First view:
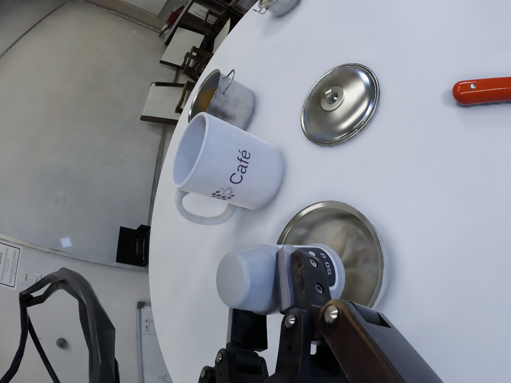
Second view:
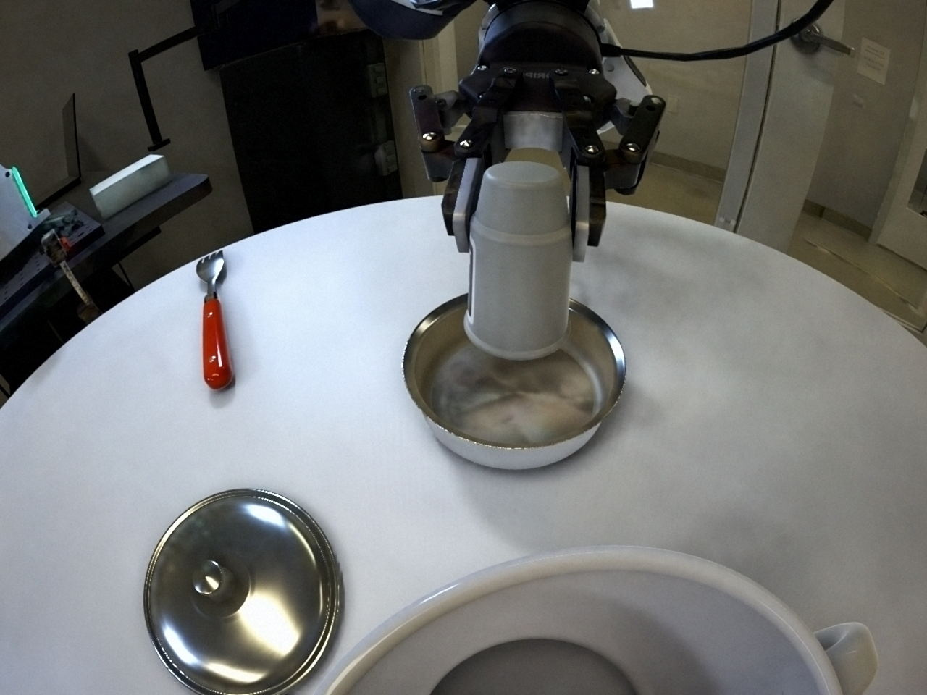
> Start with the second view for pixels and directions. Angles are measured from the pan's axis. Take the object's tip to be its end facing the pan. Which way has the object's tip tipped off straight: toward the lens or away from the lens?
Toward the lens, by 2°.
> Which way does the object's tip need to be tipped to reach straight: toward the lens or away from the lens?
Away from the lens, by 2°.
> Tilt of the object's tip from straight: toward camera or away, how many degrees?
Toward, 2°
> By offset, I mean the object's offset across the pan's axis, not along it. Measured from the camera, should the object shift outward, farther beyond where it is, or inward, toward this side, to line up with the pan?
Inward
